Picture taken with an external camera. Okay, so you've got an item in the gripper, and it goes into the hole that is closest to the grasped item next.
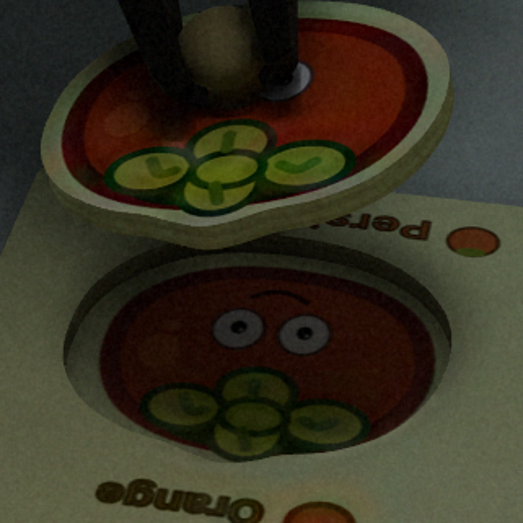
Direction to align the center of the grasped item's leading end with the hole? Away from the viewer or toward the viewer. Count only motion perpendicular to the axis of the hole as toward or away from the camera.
Away

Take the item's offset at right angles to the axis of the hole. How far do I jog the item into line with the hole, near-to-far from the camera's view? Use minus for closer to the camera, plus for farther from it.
+2.1 mm

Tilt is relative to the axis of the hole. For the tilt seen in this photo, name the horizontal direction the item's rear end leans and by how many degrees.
Left, 11°

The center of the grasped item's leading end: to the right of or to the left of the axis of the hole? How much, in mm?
Right, 0.3 mm

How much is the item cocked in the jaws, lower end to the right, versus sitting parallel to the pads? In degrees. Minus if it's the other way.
0

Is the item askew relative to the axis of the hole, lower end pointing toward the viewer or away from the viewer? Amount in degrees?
Toward, 1 deg

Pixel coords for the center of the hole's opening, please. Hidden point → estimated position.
[258, 339]

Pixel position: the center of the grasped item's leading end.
[250, 129]

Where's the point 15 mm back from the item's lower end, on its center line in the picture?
[224, 33]

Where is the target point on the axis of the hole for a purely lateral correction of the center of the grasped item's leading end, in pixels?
[248, 119]

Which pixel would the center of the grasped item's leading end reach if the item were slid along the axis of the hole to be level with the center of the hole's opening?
[260, 349]

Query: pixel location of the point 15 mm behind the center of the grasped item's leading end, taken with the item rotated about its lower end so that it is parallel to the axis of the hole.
[246, 32]
